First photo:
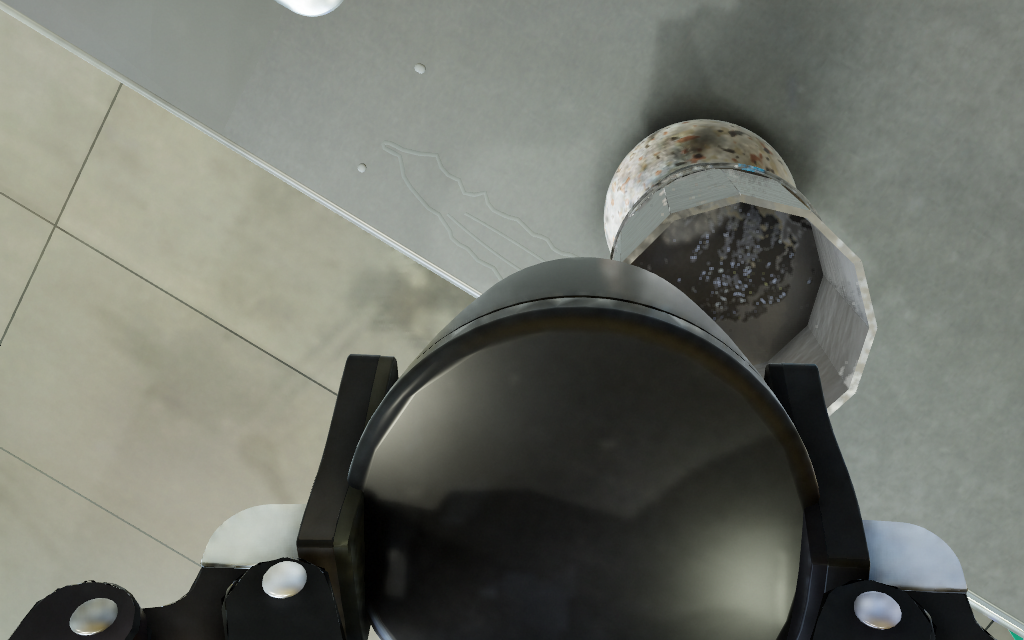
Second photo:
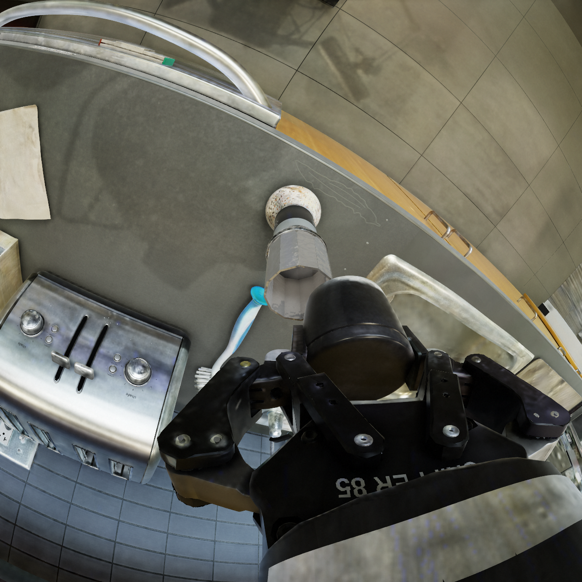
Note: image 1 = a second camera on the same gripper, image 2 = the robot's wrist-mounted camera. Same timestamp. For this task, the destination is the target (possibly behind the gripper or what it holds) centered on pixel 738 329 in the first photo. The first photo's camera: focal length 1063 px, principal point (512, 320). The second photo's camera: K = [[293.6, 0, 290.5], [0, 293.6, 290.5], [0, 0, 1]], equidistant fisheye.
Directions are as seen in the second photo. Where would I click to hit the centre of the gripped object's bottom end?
(346, 308)

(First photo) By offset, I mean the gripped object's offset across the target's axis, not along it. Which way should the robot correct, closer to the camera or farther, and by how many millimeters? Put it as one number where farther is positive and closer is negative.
-4 mm

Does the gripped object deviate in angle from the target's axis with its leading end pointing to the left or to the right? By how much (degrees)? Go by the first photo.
left, 3 deg

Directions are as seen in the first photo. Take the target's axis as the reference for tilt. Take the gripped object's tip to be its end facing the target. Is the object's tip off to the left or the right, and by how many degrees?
The left, 3°

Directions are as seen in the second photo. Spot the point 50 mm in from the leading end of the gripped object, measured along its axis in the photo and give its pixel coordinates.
(356, 374)

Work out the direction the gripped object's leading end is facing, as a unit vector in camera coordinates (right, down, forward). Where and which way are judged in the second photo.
[0.03, -0.62, 0.79]

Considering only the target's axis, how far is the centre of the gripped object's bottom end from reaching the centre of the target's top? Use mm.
22 mm

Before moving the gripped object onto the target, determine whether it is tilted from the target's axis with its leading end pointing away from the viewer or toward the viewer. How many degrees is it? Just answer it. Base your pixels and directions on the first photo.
toward, 2 deg

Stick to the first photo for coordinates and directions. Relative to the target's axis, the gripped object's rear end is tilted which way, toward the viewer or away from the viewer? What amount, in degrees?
away, 2 deg

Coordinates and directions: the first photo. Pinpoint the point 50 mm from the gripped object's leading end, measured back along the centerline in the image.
(583, 539)

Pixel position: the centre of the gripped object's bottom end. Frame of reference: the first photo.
(582, 401)

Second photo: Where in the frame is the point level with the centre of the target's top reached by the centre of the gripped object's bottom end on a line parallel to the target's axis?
(340, 285)

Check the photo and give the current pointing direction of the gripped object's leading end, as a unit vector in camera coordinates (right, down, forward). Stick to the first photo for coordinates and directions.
[0.06, -0.27, 0.96]

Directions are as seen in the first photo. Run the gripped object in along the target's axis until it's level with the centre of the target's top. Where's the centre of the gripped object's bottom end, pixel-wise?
(588, 363)

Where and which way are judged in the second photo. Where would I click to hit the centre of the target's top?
(299, 295)

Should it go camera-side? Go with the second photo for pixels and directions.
No.

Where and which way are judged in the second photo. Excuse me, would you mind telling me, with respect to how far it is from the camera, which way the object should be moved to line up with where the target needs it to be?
Farther from the camera
